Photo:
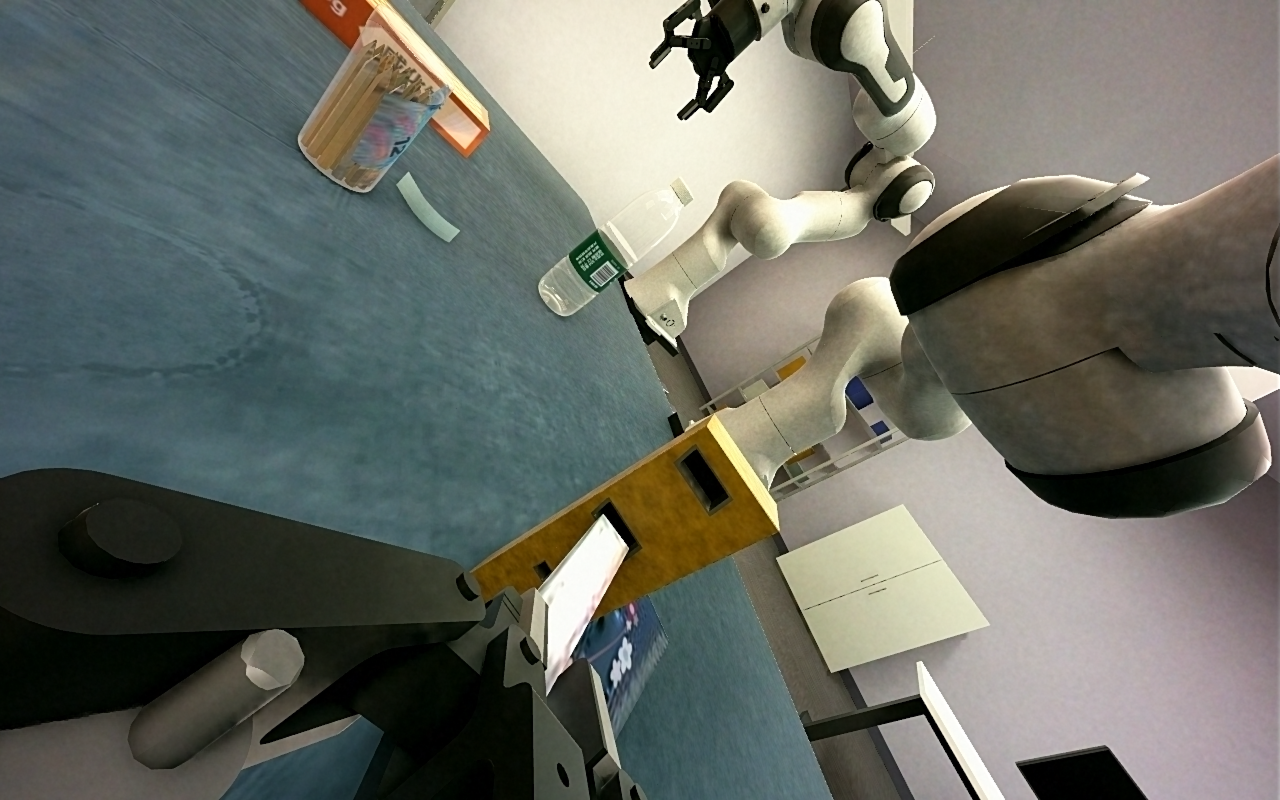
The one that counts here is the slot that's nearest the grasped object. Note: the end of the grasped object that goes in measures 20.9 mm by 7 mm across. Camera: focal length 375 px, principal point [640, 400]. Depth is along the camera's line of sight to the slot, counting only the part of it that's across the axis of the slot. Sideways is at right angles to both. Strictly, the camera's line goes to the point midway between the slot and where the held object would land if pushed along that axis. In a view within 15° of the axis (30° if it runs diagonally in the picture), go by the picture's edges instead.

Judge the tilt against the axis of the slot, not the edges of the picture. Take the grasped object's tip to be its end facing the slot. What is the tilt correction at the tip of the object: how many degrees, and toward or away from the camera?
7° away from the camera
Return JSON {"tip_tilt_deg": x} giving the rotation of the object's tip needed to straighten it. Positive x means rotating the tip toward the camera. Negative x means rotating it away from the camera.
{"tip_tilt_deg": -7}
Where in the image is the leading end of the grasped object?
[611, 534]
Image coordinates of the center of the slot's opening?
[616, 529]
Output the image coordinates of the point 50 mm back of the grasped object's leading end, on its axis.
[550, 623]
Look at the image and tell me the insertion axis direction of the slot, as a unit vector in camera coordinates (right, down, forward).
[0.30, -0.14, 0.94]
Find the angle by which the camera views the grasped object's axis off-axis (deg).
42°
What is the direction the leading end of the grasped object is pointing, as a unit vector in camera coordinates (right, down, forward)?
[0.33, -0.26, 0.91]
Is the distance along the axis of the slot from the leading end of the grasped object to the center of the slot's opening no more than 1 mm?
no
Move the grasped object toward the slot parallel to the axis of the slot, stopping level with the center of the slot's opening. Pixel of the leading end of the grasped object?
[615, 529]
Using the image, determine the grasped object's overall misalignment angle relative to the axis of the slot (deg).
8°
